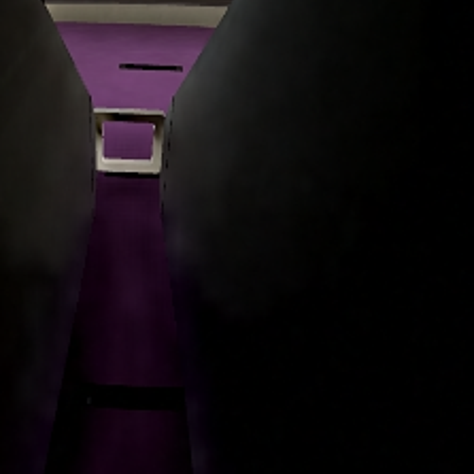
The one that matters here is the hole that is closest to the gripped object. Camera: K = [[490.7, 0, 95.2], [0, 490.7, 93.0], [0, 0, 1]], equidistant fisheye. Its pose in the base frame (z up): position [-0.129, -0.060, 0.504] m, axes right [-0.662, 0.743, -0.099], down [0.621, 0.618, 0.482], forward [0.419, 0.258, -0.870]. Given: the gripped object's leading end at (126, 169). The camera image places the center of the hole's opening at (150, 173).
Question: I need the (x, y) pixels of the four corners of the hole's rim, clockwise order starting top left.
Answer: (115, 167), (186, 170), (187, 179), (114, 175)
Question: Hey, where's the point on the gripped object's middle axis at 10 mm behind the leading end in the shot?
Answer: (128, 126)
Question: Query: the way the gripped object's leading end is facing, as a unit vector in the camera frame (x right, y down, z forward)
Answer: [0.00, 0.89, 0.46]
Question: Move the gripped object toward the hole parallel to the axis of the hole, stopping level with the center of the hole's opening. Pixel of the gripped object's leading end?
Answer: (126, 181)
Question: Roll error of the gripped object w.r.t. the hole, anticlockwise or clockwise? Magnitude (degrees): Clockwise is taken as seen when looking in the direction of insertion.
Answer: Anticlockwise, 0.9 degrees
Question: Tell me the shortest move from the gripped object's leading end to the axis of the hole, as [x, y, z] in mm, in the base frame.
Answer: [-3.3, 3.7, -3.2]
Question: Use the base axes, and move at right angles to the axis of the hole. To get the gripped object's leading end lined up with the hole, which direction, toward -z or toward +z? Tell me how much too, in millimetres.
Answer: -z, 3.2 mm
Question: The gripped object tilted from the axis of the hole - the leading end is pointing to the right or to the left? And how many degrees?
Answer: Left, 0.3 degrees
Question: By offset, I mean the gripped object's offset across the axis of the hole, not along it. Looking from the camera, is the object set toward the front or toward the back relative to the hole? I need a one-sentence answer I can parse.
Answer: It is set toward the front.
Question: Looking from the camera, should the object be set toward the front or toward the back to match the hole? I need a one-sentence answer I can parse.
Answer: It should be set toward the back.
